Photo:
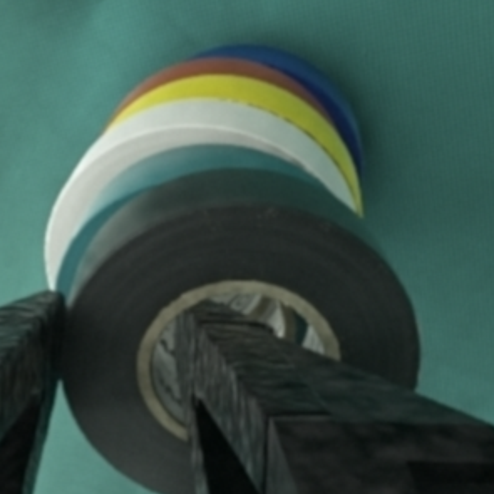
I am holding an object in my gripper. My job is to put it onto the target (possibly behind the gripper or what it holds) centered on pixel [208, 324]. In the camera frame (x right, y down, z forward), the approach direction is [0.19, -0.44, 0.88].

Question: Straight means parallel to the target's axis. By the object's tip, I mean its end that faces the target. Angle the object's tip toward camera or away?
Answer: toward

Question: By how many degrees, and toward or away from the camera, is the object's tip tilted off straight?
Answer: 5 degrees, away from the camera.

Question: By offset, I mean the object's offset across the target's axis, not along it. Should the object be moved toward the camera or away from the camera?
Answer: away from the camera

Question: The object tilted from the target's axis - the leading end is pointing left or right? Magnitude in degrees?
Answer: 8° left

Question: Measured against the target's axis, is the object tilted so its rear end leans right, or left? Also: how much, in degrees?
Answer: 8° right
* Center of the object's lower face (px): (231, 319)
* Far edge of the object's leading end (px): (209, 450)
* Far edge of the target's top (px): (187, 447)
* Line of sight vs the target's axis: 34°
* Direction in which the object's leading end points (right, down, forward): [0.05, -0.39, 0.92]
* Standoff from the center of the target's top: 0.73 cm
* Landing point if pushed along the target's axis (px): (234, 300)
